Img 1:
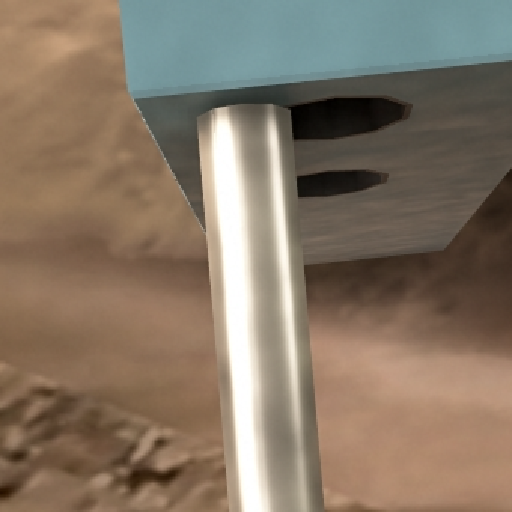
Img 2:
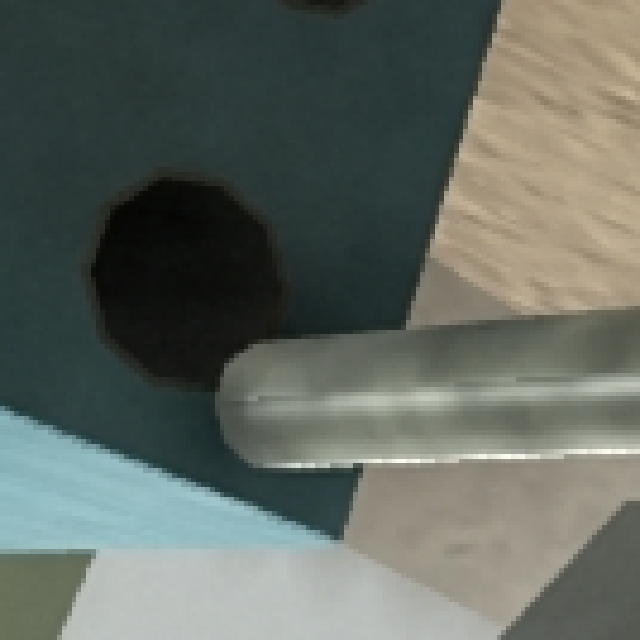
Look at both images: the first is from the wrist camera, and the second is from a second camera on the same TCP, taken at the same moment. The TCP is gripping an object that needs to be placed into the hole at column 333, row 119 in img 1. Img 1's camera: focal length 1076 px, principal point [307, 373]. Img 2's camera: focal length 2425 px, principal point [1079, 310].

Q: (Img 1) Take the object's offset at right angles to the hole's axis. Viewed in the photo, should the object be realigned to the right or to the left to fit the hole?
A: Right
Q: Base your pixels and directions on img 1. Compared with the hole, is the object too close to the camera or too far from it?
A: Too close
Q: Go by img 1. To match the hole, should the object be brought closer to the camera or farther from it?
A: Farther
